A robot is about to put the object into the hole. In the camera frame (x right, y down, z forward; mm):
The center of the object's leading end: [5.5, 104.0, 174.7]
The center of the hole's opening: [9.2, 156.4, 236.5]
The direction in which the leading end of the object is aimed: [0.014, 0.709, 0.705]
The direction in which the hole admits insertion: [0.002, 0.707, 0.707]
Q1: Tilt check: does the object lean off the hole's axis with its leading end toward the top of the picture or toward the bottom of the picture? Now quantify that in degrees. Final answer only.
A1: 0°

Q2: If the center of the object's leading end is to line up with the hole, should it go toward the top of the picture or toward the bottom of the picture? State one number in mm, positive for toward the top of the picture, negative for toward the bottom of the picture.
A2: +6.6

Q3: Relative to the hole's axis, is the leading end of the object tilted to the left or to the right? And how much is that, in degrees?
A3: Right, 1°

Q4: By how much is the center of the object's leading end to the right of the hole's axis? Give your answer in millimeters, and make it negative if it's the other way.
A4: -3.5
